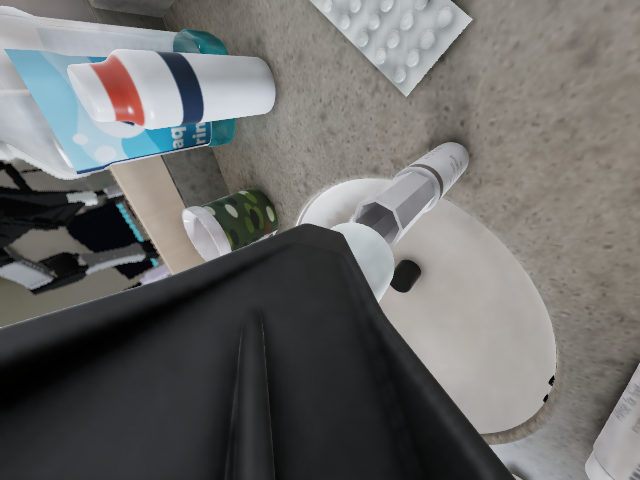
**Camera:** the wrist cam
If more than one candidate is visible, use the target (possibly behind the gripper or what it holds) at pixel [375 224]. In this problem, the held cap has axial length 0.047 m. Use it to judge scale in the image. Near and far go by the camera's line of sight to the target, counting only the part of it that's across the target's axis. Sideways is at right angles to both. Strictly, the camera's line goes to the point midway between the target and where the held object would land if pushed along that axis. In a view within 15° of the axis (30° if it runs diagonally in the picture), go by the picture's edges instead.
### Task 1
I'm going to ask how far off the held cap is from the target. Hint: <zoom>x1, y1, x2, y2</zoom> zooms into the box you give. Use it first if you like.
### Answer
<zoom>300, 160, 460, 320</zoom>
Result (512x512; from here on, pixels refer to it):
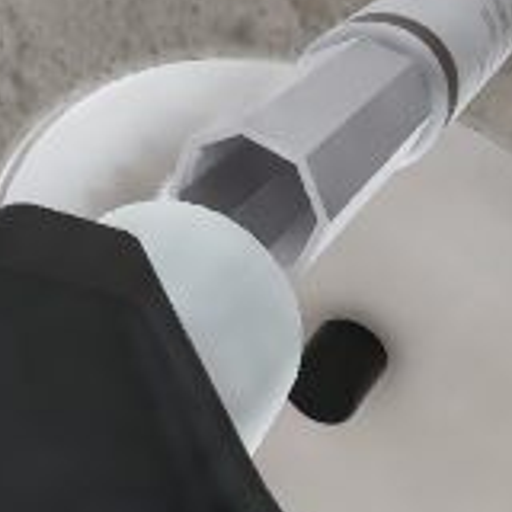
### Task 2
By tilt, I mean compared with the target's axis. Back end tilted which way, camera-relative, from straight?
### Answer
Toward the camera.
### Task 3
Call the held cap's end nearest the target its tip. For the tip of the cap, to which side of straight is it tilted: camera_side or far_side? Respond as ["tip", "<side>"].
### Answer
["tip", "far_side"]
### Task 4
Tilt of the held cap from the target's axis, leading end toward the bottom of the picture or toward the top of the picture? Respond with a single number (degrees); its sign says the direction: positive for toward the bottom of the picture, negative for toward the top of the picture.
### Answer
0
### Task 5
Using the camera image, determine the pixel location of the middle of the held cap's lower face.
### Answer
(181, 314)
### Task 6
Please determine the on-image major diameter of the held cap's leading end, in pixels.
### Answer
249
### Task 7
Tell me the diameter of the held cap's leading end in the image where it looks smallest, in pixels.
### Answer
203
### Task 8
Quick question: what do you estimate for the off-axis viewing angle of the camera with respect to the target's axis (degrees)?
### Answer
38
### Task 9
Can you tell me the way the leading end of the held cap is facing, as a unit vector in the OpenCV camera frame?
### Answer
[0.53, -0.34, 0.78]
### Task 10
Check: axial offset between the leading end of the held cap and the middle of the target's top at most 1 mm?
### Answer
No
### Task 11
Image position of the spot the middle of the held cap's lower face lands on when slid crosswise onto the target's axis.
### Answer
(153, 285)
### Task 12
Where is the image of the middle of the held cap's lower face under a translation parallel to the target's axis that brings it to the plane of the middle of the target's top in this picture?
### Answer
(267, 231)
